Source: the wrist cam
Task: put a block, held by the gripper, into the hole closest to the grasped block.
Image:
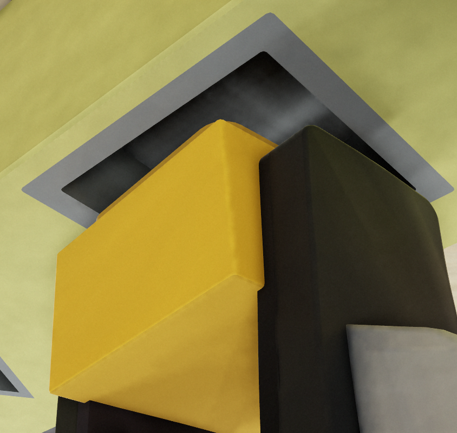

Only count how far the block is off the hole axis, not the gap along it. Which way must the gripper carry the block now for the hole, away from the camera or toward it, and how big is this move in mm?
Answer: Toward the camera, 2.2 mm.
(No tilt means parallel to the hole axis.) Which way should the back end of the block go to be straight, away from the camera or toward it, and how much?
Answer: Toward the camera, 2 degrees.
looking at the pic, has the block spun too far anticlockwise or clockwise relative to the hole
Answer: anticlockwise
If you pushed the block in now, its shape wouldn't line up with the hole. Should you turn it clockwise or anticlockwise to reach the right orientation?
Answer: Turn it clockwise.
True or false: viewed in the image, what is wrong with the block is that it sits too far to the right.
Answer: False
